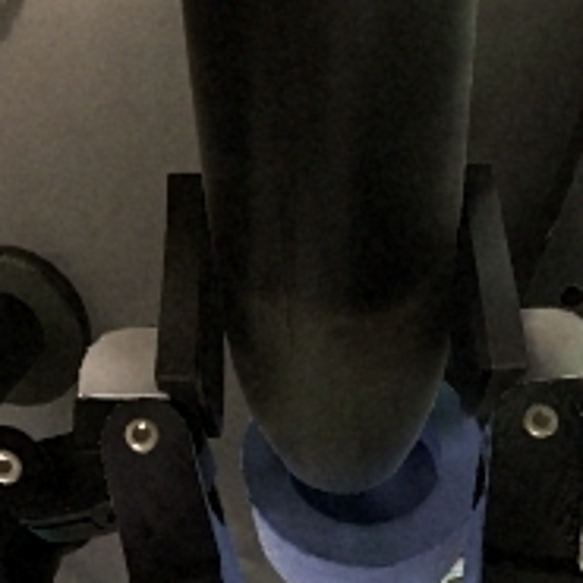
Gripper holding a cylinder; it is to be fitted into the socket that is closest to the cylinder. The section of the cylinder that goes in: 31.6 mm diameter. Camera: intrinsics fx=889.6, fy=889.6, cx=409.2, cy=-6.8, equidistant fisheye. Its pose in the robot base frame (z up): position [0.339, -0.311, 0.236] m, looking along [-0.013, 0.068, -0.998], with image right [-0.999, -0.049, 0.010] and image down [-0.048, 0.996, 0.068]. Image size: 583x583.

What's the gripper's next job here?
Tilt the cylinder's back end 9 degrees to the near side, pivoting on its leading end. Shift the cylinder 4.1 mm right and 0.5 mm to the far side. Then push it straight in.
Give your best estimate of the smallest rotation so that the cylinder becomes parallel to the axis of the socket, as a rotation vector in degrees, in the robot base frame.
[-9, -1, -1]
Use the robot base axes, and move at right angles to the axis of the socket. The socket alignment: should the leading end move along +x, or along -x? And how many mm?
4.0 mm -x
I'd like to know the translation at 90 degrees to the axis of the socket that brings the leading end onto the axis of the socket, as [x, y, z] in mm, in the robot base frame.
[-4.0, -0.4, -0.7]
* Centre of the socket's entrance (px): [363, 454]
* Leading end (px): [343, 446]
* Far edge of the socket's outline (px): [362, 388]
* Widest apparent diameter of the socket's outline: 157 px
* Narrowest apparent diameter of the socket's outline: 136 px
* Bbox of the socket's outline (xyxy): [285, 389, 441, 525]
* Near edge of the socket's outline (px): [364, 525]
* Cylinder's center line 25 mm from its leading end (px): [340, 370]
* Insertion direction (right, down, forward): [-0.05, 0.81, 0.58]
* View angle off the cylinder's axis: 34 degrees
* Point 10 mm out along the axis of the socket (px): [364, 434]
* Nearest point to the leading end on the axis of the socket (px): [363, 444]
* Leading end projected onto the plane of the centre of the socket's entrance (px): [343, 457]
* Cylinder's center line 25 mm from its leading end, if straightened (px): [342, 388]
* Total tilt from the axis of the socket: 9 degrees
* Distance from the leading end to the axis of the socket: 4.1 mm
